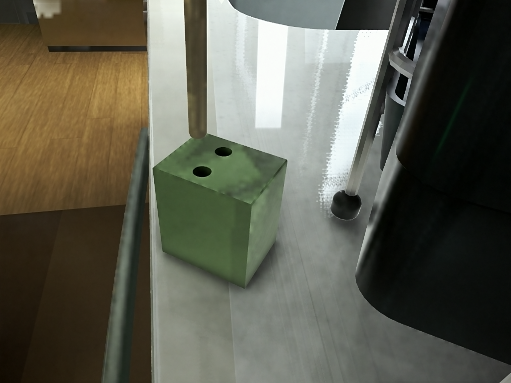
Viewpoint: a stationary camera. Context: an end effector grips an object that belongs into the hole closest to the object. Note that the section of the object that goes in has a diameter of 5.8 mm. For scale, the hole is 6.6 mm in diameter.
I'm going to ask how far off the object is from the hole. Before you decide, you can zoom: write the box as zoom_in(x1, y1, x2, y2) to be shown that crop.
zoom_in(120, 40, 290, 210)
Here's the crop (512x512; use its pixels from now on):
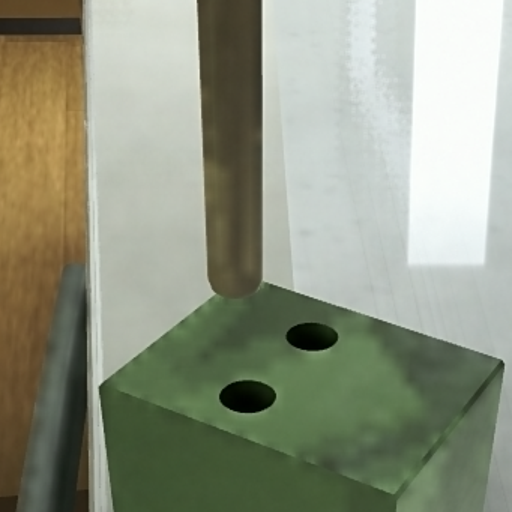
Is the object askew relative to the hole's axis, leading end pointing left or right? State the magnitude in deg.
left, 1°
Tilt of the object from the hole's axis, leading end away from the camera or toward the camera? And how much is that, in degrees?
0°
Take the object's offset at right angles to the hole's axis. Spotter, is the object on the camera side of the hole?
Yes
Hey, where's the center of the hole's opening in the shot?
(247, 396)
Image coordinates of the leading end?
(235, 289)
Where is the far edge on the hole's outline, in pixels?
(247, 379)
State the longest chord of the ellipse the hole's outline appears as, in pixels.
57 px
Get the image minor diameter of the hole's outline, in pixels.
33 px
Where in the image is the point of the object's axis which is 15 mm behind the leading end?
(233, 157)
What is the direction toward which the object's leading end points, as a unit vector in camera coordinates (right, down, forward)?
[-0.08, 0.77, 0.63]
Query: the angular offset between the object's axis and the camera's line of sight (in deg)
59°
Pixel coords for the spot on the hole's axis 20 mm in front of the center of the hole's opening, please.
(244, 245)
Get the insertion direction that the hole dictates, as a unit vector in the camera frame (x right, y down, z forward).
[-0.07, 0.78, 0.63]
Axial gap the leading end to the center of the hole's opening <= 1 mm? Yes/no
no
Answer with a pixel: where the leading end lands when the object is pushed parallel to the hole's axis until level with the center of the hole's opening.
(239, 415)
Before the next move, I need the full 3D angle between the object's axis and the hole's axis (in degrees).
1°
